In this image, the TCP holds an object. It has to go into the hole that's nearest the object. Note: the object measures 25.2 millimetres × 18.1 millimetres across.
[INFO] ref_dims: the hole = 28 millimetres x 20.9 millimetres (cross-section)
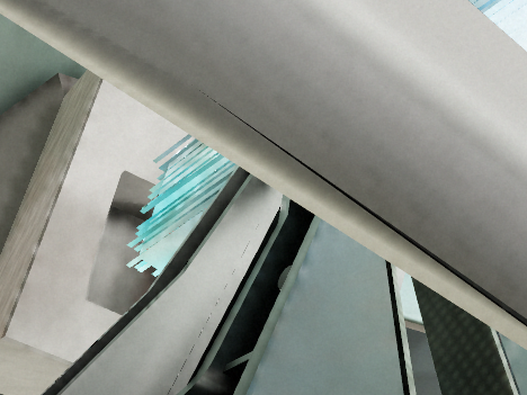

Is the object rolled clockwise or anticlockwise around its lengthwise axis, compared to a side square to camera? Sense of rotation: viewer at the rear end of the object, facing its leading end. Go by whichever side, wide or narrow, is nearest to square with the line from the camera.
anticlockwise

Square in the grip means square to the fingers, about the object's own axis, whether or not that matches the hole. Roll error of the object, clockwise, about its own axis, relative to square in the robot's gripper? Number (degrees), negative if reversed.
1

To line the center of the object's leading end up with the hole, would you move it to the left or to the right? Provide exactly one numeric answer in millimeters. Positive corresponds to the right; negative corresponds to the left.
2.7

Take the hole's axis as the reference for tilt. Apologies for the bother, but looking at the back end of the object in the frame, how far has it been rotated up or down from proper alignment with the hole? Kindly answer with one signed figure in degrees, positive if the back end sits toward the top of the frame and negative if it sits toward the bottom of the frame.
+9°

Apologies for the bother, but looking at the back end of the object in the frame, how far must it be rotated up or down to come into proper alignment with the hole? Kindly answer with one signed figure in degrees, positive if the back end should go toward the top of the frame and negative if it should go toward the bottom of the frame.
-9°

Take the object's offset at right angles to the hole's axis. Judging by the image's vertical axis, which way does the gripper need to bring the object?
Up

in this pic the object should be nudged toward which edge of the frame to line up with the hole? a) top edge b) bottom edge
a

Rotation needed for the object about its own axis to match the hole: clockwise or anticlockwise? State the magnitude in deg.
anticlockwise, 5°

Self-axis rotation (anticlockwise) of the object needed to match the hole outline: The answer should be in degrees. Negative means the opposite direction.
5
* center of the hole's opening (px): (149, 251)
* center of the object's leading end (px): (175, 235)
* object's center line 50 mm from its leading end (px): (369, 100)
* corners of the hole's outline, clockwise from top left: (123, 169), (212, 211), (177, 338), (78, 297)
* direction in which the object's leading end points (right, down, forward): [-0.64, 0.50, 0.58]
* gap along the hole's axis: 18.2 mm
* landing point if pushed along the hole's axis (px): (135, 263)
